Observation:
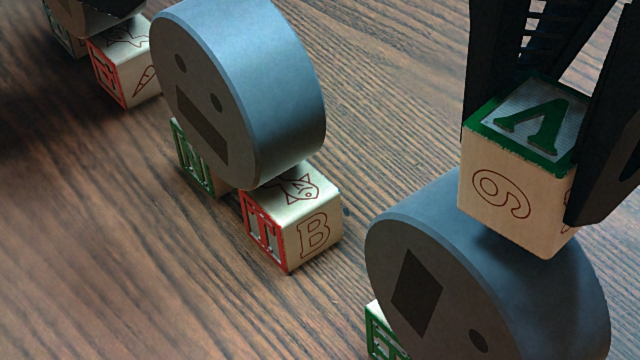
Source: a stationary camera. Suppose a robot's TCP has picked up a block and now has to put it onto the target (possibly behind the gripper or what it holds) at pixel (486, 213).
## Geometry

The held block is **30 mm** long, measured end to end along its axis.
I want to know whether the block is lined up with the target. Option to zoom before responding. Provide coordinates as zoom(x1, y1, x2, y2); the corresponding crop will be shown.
zoom(290, 10, 640, 360)
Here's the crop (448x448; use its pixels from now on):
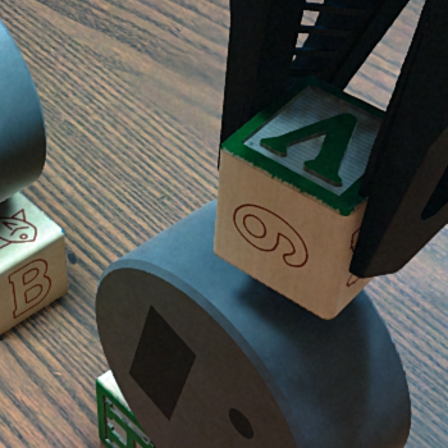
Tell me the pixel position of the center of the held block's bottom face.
(309,248)
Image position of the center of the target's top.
(252,259)
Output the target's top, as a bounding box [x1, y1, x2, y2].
[170, 204, 332, 320]
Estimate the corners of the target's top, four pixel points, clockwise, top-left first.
(170,273), (276,204), (332,246), (225,320)
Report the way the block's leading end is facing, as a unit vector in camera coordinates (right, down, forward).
[0.05, 0.71, 0.70]
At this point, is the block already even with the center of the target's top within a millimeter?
no
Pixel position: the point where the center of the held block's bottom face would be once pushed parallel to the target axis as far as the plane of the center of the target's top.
(304,288)
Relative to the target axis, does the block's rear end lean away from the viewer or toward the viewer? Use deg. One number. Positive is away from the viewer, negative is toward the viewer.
+1
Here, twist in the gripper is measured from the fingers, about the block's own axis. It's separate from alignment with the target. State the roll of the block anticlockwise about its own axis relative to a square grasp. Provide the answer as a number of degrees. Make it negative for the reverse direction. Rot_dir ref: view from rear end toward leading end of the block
+8
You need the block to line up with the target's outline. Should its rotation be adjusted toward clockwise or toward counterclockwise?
It should be adjusted toward clockwise.
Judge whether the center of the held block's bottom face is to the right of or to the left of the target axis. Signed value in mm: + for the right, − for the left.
+11.8
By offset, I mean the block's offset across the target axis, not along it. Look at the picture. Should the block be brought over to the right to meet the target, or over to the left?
left
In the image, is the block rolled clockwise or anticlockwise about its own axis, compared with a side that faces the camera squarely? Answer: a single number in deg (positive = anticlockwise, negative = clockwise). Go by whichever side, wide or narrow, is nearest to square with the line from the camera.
-29
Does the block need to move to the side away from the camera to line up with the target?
Yes
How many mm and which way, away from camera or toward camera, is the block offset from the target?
6.7 mm toward the camera.
